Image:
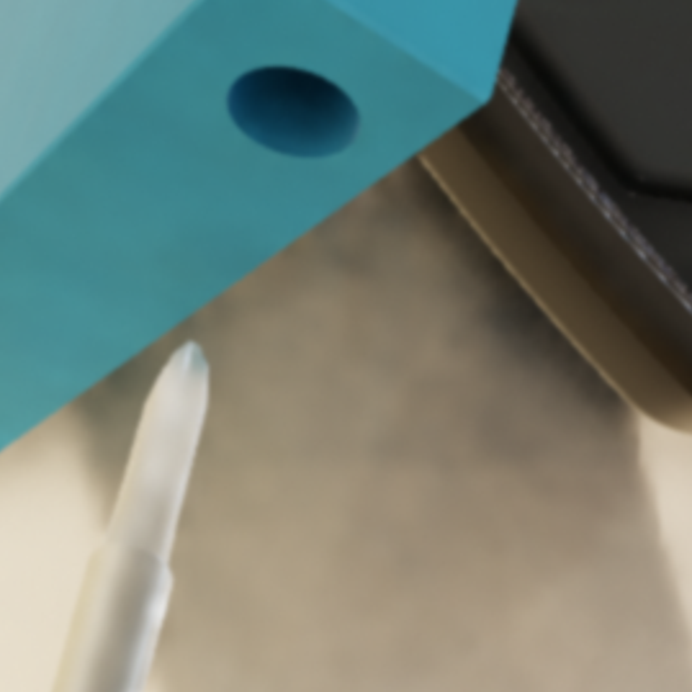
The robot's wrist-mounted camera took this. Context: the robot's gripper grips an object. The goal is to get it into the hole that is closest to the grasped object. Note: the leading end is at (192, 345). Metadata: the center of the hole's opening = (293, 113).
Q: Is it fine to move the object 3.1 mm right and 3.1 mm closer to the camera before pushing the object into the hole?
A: No. Tilt the object's back end 7.9° farther from the camera, pivoting on its leading end. Then make that move, and guide it straight in.
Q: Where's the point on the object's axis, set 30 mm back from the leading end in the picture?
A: (108, 650)
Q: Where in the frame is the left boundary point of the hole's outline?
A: (227, 94)
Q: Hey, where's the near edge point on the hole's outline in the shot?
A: (305, 70)
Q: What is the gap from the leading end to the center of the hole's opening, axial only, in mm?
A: 20.7 mm
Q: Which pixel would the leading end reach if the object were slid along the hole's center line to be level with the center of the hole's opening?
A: (252, 124)
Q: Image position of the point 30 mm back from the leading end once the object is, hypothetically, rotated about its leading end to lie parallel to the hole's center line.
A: (103, 669)
